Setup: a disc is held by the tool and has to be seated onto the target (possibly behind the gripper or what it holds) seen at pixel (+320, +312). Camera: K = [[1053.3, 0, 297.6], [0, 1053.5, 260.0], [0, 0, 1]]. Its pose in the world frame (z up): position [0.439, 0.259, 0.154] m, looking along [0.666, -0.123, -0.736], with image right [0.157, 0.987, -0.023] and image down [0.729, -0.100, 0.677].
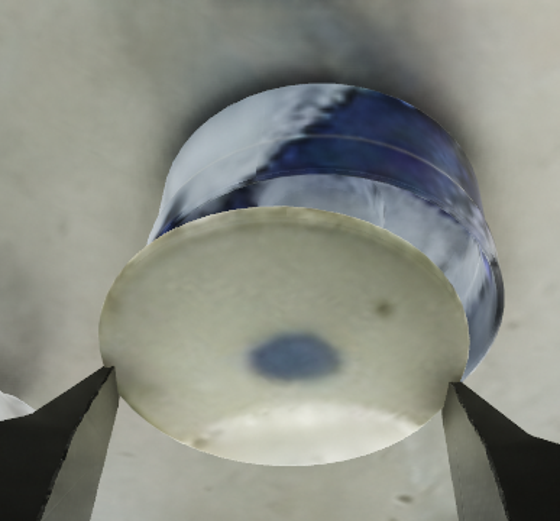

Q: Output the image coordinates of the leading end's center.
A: (283, 343)

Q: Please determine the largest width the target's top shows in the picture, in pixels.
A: 368 px

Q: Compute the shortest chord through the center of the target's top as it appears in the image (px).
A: 258 px

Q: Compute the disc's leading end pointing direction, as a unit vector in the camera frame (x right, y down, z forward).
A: [0.02, -0.68, 0.73]

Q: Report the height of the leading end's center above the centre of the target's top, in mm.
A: 12.8 mm

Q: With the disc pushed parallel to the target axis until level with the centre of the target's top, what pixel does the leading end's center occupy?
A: (286, 286)

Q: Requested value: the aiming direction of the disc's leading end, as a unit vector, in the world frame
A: [-0.01, 0.00, -1.00]

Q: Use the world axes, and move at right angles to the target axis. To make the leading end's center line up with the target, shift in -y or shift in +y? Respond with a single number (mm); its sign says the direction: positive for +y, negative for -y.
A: 4.7

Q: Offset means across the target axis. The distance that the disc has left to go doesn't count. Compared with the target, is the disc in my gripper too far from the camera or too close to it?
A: It's too close to the camera.

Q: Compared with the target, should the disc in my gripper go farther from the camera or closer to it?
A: It should go farther from the camera.

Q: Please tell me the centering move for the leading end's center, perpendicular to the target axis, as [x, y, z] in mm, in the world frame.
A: [6.8, 4.7, 0.0]
